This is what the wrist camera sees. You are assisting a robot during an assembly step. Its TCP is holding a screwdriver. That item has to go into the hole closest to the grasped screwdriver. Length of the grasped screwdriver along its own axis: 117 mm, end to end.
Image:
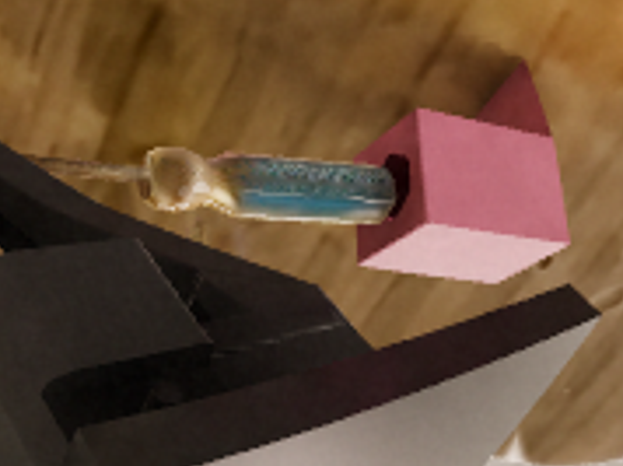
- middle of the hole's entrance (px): [391, 186]
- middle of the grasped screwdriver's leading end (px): [385, 194]
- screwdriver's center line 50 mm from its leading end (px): [175, 179]
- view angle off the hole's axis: 59.0°
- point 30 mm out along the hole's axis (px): [268, 161]
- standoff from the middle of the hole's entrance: 1.5 mm
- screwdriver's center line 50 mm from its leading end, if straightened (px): [169, 151]
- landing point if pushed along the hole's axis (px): [390, 195]
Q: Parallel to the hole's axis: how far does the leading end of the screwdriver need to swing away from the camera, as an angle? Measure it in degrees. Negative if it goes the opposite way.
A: -6.1
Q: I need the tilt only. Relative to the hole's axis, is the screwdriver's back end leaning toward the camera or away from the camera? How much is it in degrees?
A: toward, 6.1°
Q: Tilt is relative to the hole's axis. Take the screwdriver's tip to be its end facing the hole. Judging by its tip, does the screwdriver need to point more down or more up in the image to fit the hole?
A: down
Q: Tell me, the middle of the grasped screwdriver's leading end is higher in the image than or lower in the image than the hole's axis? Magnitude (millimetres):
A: lower, 2.1 mm
